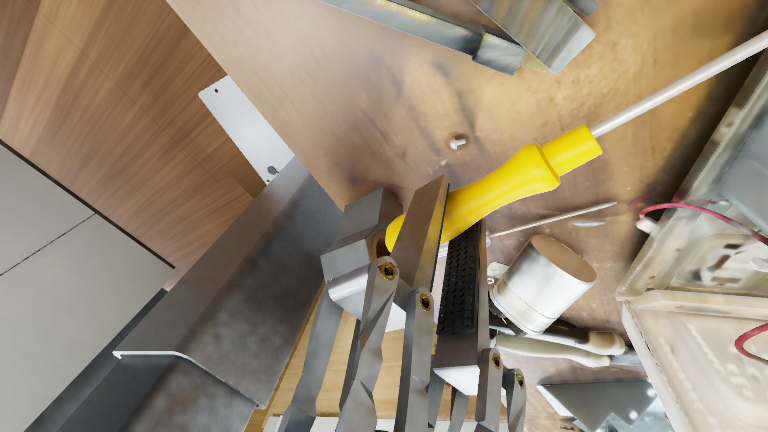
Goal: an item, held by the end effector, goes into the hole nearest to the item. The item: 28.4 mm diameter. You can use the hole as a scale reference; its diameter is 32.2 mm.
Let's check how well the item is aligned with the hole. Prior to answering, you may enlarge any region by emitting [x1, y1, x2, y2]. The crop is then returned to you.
[290, 130, 570, 410]
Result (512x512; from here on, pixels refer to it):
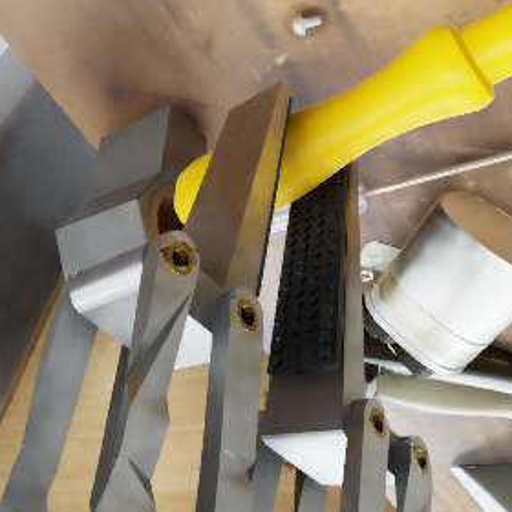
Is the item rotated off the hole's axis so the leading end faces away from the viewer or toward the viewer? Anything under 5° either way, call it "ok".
away
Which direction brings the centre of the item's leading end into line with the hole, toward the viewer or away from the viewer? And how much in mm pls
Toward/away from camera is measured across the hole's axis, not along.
8 mm away
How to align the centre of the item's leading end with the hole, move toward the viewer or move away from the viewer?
away
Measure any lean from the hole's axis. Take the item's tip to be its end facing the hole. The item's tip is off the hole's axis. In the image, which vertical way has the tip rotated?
Down
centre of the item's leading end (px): [187, 210]
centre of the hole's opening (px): [183, 233]
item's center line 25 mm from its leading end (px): [239, 182]
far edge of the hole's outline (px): [202, 226]
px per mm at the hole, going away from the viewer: 1.4
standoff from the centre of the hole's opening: 10 mm
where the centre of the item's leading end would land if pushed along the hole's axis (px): [165, 217]
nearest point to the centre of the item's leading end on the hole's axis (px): [204, 226]
